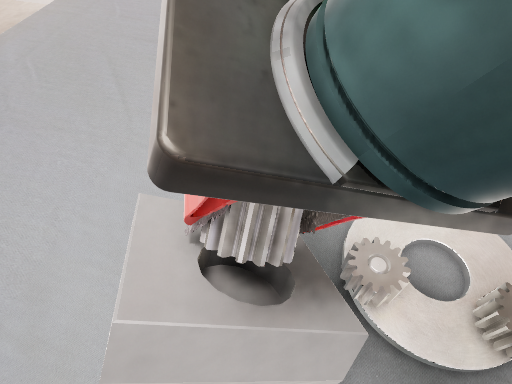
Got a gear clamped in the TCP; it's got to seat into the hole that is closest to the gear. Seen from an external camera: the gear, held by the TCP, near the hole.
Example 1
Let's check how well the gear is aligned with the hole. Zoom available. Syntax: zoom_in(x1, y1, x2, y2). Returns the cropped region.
zoom_in(110, 160, 310, 360)
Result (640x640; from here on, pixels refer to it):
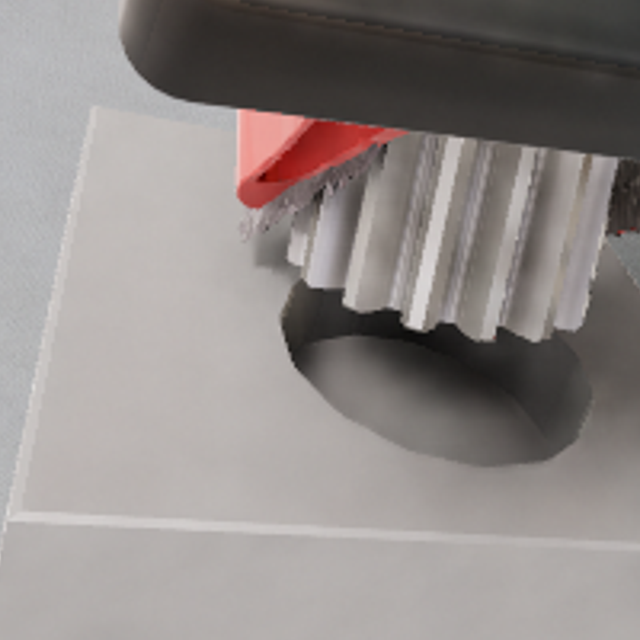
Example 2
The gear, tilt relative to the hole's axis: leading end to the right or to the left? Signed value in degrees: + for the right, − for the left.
8
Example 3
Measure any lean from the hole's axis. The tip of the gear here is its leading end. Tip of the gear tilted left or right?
Right
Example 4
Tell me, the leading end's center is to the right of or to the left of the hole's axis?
left
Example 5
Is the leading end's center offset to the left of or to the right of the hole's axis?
left
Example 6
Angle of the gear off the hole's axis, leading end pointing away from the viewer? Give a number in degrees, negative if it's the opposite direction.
-11
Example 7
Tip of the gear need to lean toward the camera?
No
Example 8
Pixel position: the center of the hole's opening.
(440, 348)
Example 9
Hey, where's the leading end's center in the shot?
(437, 279)
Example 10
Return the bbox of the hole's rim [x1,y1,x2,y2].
[279, 257, 593, 465]
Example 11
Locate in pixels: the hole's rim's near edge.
(405, 449)
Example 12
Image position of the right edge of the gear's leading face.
(586, 315)
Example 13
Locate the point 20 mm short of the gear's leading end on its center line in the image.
(467, 142)
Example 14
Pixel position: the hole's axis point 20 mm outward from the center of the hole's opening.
(485, 228)
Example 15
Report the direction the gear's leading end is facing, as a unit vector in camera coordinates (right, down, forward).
[-0.21, 0.97, 0.14]
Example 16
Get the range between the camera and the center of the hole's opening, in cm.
14.6 cm
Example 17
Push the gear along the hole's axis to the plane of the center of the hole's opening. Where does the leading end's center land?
(418, 333)
